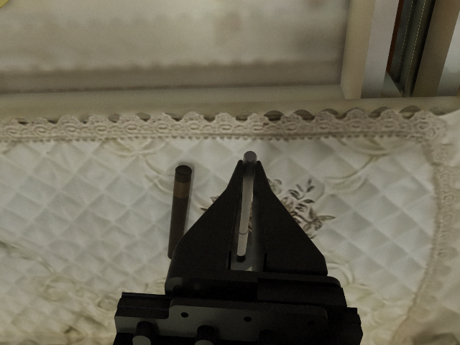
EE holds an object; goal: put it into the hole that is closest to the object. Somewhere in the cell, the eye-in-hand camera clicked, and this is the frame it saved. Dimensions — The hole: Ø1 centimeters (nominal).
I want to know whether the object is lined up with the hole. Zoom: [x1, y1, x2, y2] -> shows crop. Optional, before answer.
[190, 210, 290, 310]
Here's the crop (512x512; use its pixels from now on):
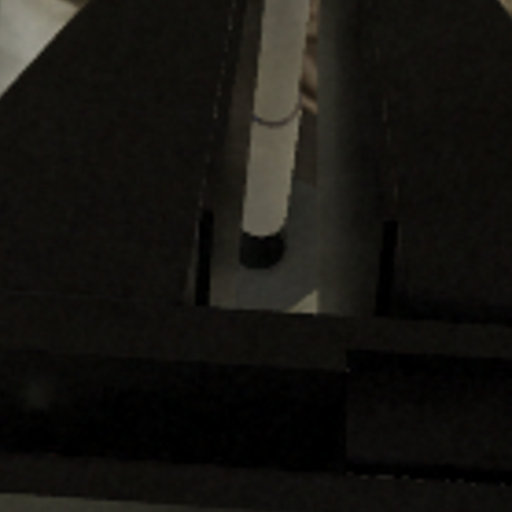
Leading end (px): (260, 211)

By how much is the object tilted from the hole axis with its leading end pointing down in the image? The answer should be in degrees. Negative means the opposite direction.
6

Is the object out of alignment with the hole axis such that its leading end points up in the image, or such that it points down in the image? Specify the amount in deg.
6° down
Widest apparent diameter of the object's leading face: 52 px
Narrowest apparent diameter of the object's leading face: 49 px
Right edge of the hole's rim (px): (287, 240)
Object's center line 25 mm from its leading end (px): (266, 159)
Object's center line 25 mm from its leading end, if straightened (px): (262, 176)
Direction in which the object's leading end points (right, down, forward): [-0.01, 0.49, 0.87]
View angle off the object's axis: 18°
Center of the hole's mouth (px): (257, 240)

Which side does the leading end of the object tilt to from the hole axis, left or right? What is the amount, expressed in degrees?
1° left

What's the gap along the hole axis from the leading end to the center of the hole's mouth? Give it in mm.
Hard to tell when looking along the axis: probably 0 to 36 mm. A side view would help.
